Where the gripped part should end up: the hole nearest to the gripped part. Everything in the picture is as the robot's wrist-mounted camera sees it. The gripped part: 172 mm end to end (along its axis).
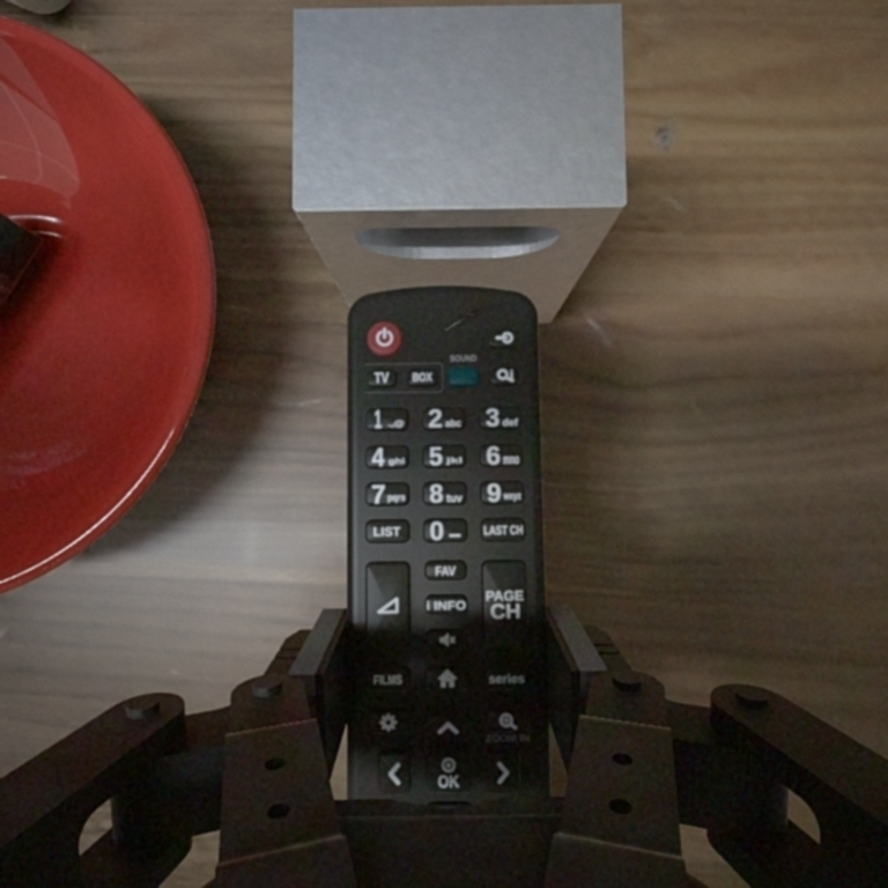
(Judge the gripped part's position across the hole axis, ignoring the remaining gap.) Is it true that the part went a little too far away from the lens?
Yes
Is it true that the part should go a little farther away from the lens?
No
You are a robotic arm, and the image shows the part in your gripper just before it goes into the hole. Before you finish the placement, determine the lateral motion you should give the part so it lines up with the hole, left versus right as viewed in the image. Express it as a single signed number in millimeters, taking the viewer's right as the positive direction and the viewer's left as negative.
+3.5 mm
